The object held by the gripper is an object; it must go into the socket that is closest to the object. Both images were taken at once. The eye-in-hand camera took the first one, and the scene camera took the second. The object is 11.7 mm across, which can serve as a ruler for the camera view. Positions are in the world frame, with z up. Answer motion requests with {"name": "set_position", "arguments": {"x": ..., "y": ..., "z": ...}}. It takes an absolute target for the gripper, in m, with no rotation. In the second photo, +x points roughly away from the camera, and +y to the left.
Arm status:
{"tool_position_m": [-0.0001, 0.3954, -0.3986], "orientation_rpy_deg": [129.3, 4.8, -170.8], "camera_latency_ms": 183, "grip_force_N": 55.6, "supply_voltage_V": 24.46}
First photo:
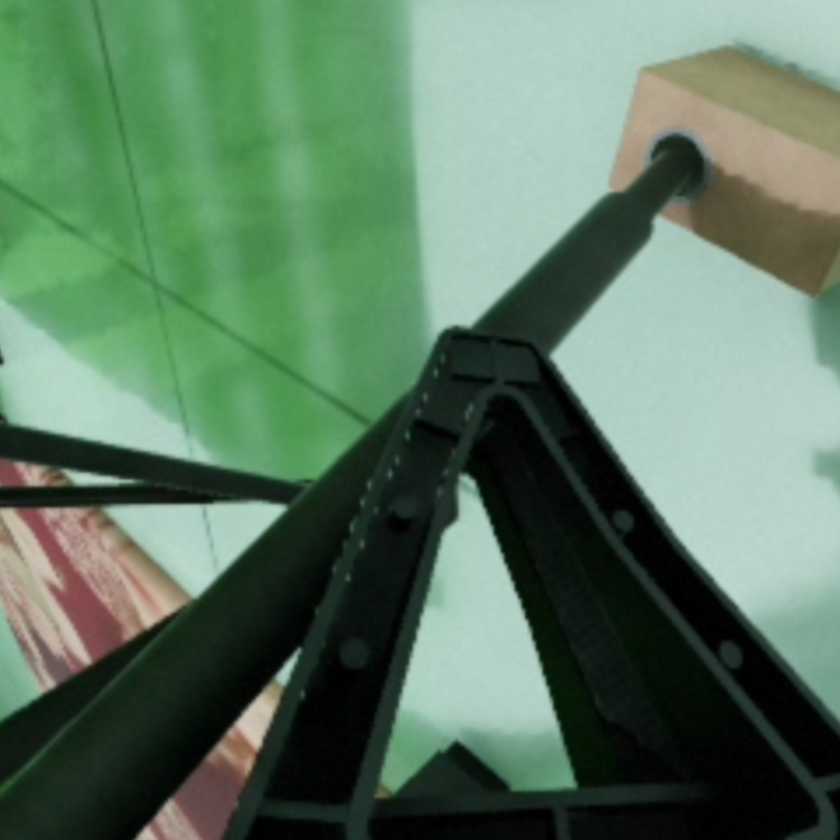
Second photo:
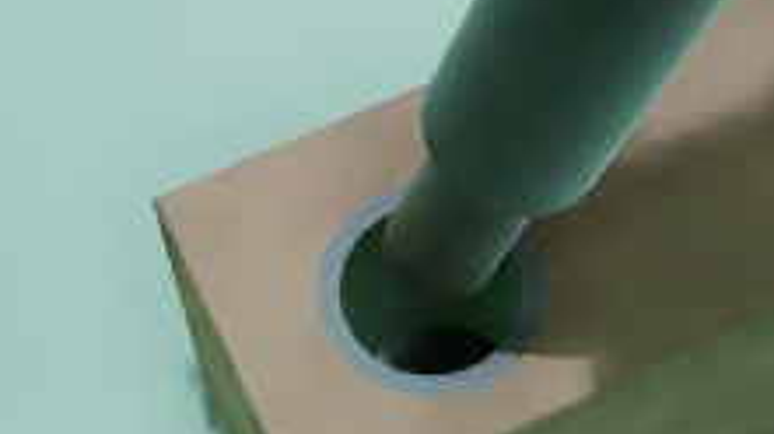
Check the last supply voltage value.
24.46 V

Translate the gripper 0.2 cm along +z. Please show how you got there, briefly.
Now at [-0.0001, 0.3954, -0.3986]
Move by [0.0000, 0.0000, 0.0020]
x: -0.0001 + 0.0000 = -0.0001
y: 0.3954 + 0.0000 = 0.3954
z: -0.3986 + 0.0020 = -0.3966
Answer: {"name": "set_position", "arguments": {"x": -0.0001, "y": 0.3954, "z": -0.3966}}

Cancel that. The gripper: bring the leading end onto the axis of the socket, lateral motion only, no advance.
{"name": "set_position", "arguments": {"x": -0.0016, "y": 0.3959, "z": -0.3986}}
